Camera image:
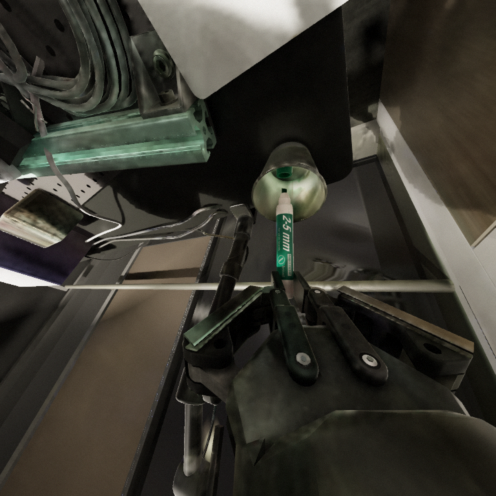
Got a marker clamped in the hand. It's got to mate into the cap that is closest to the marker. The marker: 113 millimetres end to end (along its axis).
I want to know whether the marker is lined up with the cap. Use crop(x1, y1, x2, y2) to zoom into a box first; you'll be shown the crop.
crop(240, 140, 340, 240)
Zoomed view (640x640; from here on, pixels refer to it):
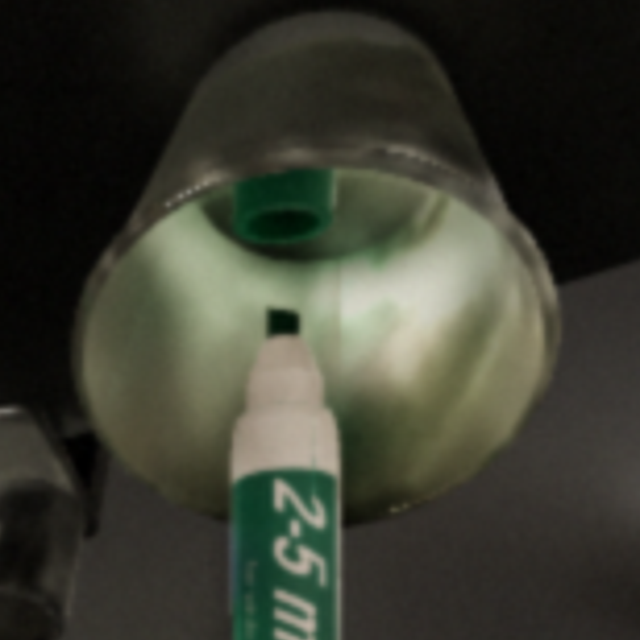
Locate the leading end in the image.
[279, 307]
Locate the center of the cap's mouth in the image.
[282, 224]
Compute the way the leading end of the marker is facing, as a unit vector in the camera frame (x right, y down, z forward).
[0.02, -0.99, 0.14]
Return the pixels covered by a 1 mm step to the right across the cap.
6.2
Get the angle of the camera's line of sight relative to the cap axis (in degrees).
68
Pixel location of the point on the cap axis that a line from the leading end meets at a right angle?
[281, 307]
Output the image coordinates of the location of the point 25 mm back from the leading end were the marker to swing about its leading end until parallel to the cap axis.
[278, 458]
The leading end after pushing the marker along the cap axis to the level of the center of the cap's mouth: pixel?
[280, 224]
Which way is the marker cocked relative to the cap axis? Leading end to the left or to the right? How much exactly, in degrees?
1 deg left
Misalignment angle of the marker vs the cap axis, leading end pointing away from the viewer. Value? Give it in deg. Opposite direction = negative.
9
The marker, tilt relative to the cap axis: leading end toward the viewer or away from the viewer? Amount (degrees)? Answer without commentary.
9 deg away
